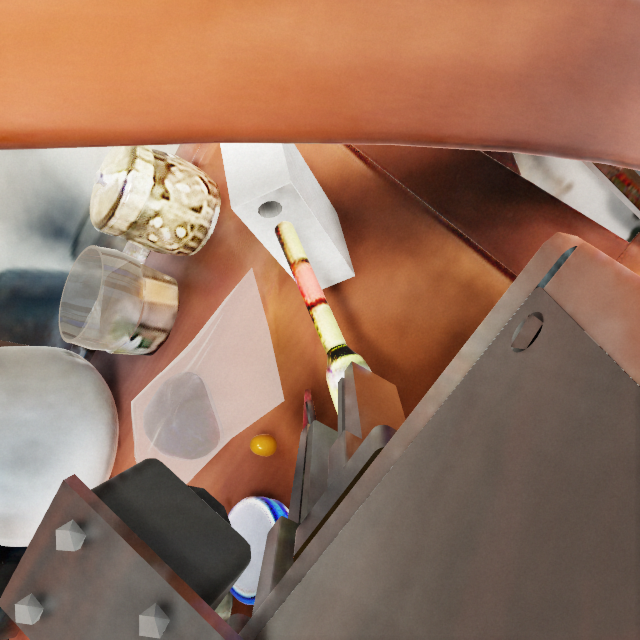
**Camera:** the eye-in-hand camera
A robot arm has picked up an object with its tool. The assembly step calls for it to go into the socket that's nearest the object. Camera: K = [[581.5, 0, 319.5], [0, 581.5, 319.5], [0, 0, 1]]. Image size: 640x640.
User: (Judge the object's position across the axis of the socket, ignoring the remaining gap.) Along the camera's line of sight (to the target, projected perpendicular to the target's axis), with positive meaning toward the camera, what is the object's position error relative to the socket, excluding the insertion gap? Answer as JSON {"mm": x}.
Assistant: {"mm": 5.8}
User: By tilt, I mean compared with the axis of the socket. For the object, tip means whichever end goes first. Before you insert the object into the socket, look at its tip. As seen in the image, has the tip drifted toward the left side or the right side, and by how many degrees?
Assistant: The left side, 8.5 degrees
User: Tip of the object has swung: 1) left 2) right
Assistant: 1
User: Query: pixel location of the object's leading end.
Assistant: (282, 225)
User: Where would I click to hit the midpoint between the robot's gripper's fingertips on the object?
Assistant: (347, 411)
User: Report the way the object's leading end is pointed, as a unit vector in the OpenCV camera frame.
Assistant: [-0.35, -0.80, 0.48]
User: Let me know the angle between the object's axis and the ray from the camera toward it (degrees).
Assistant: 51.1°
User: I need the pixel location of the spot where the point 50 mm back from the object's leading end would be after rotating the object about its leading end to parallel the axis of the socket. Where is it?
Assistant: (309, 344)
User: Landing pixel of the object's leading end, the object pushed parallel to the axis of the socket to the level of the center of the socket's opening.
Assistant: (276, 197)
